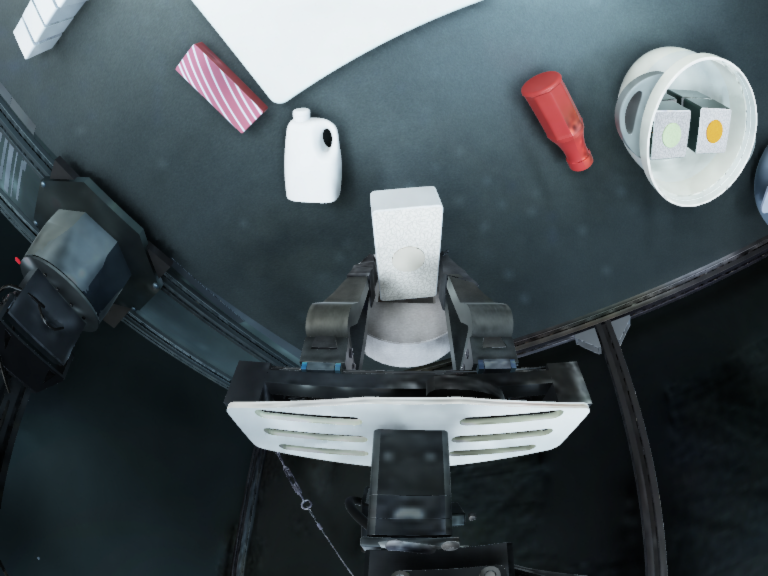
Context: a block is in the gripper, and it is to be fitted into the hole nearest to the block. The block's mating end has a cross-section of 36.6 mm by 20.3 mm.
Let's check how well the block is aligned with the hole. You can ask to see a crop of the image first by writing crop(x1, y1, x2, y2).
crop(360, 160, 550, 350)
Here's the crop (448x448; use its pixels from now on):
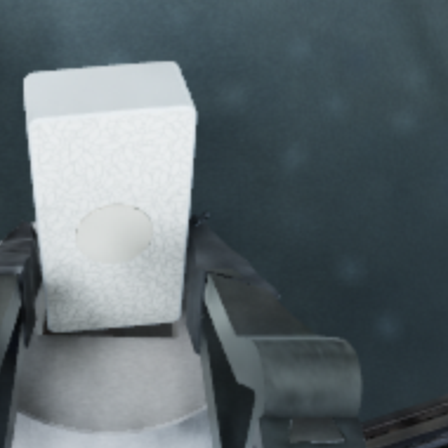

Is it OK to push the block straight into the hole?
Not yet. Roll the block 8 deg clockwise, as seen from its rear end. Then slide it straight in.

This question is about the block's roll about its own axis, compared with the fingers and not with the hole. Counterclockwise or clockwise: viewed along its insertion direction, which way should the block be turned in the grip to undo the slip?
It should be turned clockwise in the grip.

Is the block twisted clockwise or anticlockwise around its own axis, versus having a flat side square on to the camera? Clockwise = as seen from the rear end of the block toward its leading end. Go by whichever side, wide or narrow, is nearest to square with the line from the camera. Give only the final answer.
Anticlockwise

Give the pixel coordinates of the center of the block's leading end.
[110, 301]

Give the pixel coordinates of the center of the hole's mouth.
[108, 306]

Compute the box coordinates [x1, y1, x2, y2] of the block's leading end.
[44, 270, 179, 334]

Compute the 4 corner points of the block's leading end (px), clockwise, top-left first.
[44, 281], [166, 270], [179, 322], [49, 334]

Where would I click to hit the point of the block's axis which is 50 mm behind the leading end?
[109, 158]

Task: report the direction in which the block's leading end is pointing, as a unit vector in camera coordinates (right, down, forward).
[0.05, 0.68, 0.73]

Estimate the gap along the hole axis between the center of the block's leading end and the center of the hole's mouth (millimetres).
1.8 mm

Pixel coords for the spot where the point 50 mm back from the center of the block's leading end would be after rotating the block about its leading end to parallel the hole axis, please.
[112, 159]

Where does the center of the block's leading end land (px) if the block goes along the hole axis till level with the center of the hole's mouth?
[110, 305]

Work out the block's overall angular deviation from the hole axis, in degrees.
1 deg
